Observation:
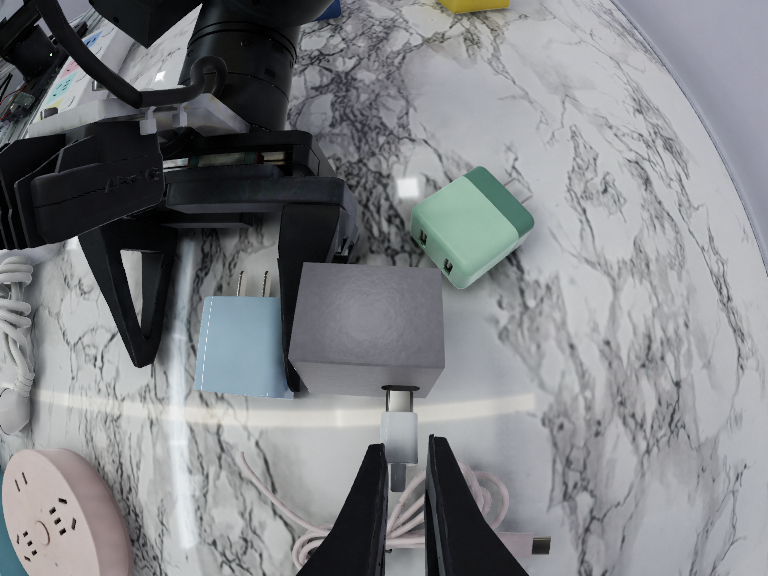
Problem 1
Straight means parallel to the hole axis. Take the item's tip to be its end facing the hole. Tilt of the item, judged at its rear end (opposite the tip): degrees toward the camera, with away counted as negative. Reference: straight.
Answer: 6°
